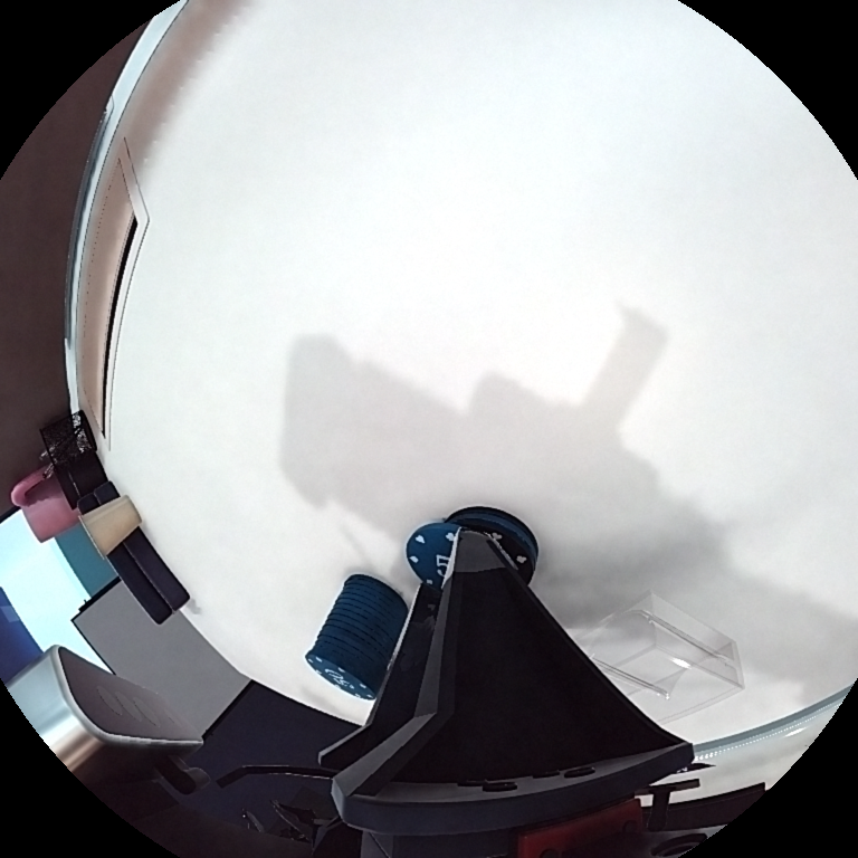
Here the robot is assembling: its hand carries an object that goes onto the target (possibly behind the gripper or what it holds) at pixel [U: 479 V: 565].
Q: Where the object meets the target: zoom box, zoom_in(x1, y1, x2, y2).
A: zoom_in(360, 440, 600, 680)
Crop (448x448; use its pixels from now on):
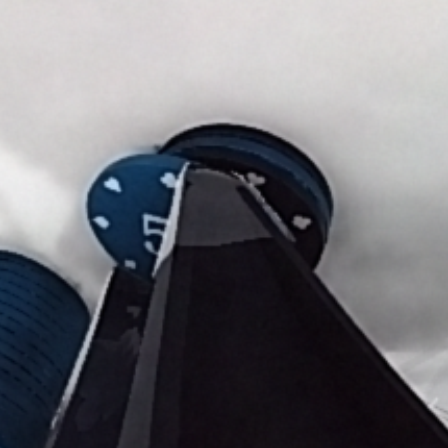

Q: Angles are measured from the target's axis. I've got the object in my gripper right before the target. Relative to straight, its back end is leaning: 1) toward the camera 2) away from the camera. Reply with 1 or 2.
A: 2

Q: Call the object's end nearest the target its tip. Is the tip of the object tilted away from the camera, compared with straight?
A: No

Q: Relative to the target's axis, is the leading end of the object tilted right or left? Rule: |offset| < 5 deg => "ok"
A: ok

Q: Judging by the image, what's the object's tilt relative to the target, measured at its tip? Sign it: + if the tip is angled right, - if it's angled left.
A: 2°

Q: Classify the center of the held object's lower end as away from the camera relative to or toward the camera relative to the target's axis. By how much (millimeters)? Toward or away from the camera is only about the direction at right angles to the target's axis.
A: 1.0 mm toward
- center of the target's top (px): (224, 233)
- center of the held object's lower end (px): (184, 230)
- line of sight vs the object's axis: 53 deg
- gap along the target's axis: 3.9 mm
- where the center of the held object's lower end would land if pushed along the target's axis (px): (190, 216)
